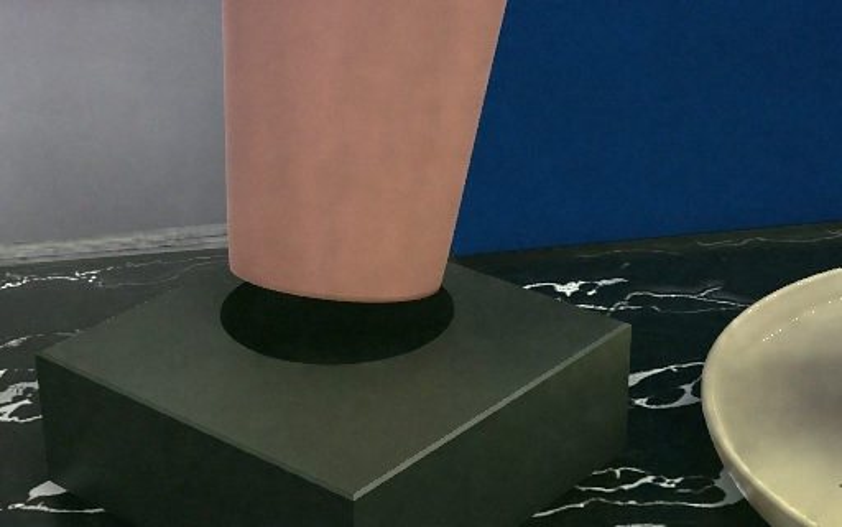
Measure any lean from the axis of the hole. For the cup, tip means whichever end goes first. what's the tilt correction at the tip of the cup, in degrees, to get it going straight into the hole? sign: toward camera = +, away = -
-13°
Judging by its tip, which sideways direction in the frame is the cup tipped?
Left
